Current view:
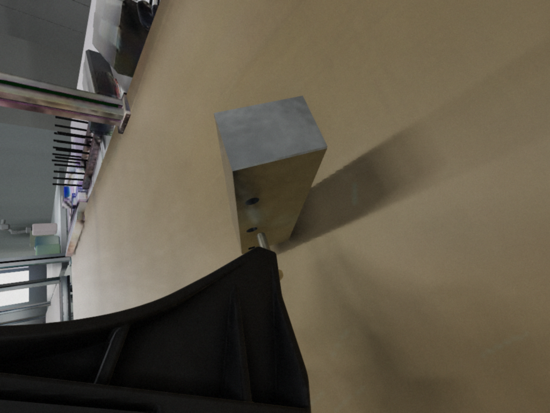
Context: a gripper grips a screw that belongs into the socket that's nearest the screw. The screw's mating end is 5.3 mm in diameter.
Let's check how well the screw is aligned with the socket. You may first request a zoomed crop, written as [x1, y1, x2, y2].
[190, 170, 290, 270]
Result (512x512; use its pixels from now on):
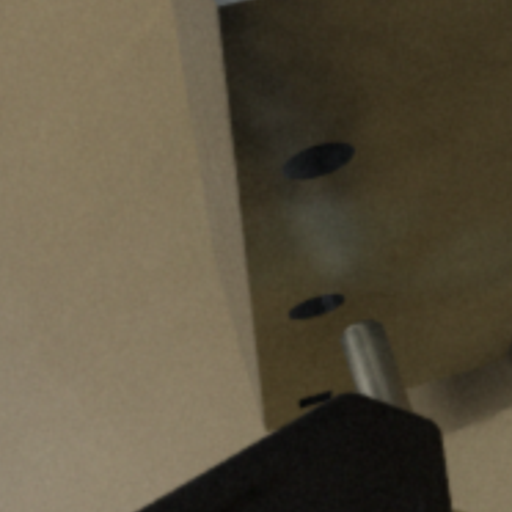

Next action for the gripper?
Swing the screw's tail end 10° away from the viewer, pivoting on its leading end. Shift the screw 0.0040 m to the left and 0.0006 m away from the viewer. Then guide it straight in.
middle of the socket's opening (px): [316, 306]
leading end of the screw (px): [360, 329]
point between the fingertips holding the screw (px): [369, 426]
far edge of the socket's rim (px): [319, 315]
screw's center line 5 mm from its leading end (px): [373, 367]
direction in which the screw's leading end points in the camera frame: [-0.32, -0.79, 0.52]
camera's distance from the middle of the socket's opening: 16.4 cm
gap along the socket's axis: 0.0045 m
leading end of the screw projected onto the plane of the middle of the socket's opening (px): [349, 294]
